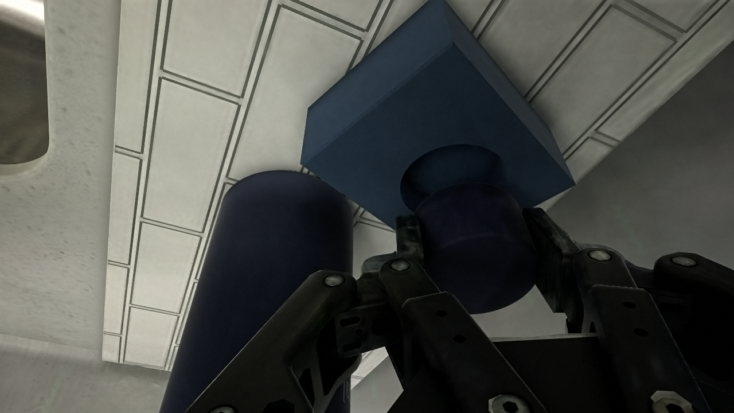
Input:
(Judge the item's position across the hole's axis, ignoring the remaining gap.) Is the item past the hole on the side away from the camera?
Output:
Yes
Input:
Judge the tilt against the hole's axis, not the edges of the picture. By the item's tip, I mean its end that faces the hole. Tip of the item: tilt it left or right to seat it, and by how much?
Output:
Right by 2°
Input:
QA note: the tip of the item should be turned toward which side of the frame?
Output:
Right
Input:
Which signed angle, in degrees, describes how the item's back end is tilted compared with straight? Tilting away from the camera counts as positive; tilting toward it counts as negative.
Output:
-5°
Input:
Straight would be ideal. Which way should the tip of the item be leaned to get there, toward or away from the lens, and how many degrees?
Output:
Toward the lens, 5°
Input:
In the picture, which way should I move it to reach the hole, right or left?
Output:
left
